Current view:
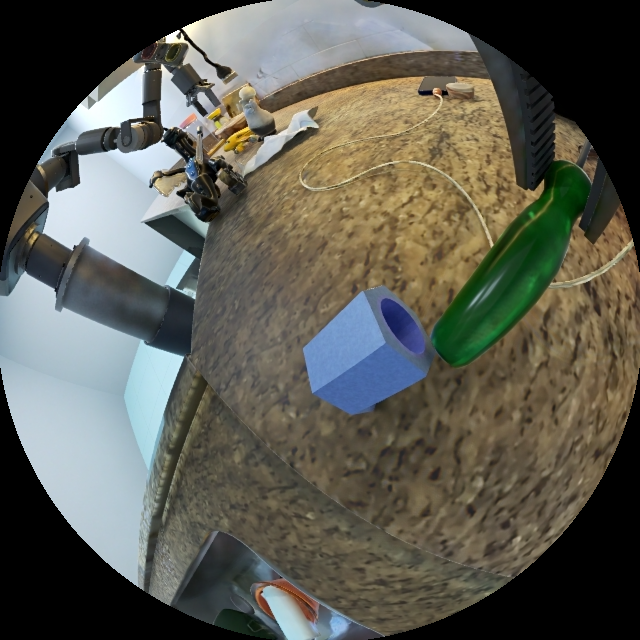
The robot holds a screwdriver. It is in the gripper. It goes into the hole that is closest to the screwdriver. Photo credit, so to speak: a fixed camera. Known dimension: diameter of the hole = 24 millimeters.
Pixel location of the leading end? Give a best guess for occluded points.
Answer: (441, 354)
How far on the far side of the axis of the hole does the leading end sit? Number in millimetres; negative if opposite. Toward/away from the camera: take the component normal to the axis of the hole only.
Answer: 3.2
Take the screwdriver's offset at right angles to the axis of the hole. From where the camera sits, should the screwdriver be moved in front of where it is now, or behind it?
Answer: in front
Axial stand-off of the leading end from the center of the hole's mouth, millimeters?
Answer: 4.7 mm
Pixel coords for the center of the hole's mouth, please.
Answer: (404, 324)
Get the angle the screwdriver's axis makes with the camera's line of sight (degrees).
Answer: 74.8
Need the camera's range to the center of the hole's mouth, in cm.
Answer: 8.2 cm
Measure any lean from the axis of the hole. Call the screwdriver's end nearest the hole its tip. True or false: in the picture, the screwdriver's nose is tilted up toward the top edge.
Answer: False
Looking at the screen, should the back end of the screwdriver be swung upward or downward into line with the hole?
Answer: downward
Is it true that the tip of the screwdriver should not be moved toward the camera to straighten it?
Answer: Yes
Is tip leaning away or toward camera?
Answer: toward
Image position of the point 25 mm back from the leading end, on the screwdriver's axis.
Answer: (491, 303)
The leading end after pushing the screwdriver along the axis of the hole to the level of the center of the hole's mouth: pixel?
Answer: (431, 361)
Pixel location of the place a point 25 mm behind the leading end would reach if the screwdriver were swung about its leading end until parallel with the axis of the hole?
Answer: (498, 313)
